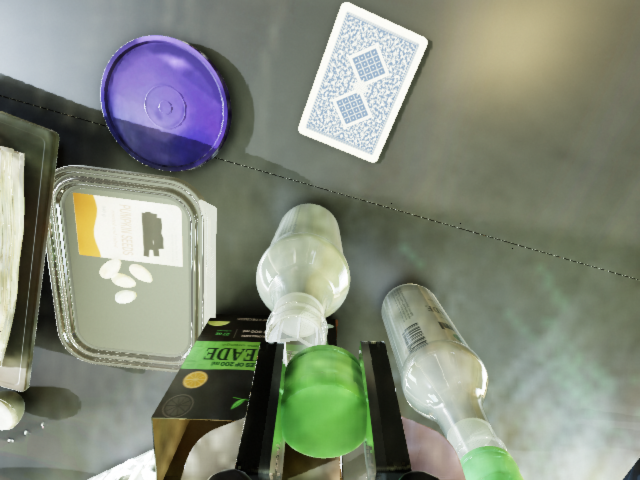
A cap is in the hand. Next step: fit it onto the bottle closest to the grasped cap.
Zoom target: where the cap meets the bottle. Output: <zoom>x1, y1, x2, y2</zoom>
<zoom>200, 280, 390, 470</zoom>
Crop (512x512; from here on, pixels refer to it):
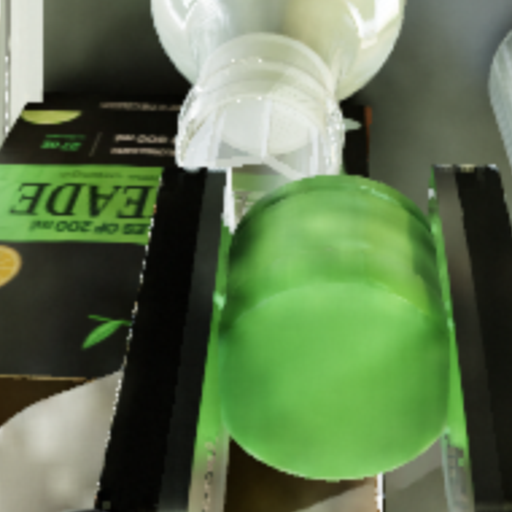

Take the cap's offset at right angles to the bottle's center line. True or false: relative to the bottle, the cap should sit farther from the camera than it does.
True

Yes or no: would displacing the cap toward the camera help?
No

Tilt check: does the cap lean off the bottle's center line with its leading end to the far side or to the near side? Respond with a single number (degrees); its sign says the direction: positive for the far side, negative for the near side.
+0.1
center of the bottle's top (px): (250, 219)
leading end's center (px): (334, 265)
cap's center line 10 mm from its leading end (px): (334, 330)
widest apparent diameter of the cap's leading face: 216 px
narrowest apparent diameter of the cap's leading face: 178 px
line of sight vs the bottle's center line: 37.9°
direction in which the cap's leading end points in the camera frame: [0.01, -0.31, 0.95]
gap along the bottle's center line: 13 mm
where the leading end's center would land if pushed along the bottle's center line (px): (333, 196)
